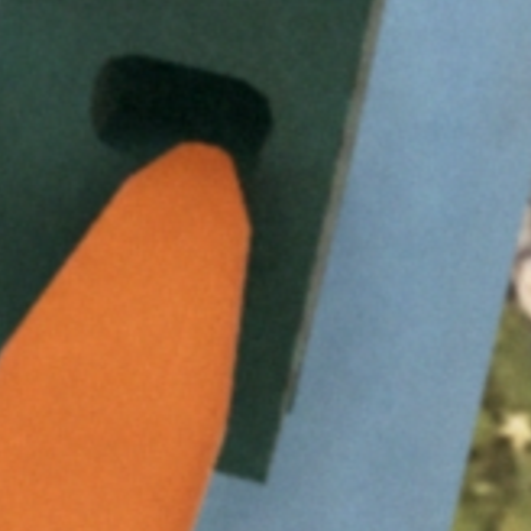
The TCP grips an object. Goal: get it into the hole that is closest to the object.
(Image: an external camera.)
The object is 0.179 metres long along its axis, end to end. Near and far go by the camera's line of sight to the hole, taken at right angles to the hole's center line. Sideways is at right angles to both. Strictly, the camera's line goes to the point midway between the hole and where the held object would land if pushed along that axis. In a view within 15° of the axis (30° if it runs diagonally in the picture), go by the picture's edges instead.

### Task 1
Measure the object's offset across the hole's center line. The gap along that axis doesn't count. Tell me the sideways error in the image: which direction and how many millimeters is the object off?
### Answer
Right, 4 mm

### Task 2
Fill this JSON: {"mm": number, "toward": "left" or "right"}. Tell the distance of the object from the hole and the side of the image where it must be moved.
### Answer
{"mm": 4, "toward": "left"}
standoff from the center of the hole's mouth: 1 mm
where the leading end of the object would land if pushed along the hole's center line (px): (204, 163)

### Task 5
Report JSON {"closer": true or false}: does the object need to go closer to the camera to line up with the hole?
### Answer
{"closer": true}

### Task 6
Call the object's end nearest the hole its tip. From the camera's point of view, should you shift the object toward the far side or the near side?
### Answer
The near side
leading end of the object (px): (203, 167)
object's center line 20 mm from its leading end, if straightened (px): (144, 301)
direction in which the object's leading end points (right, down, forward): [0.16, -0.49, 0.86]
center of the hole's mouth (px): (180, 117)

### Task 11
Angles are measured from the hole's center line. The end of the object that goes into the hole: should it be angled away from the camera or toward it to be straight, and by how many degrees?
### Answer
Away from the camera, 5°

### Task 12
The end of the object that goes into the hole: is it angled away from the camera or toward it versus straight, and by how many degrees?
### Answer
Toward the camera, 5°
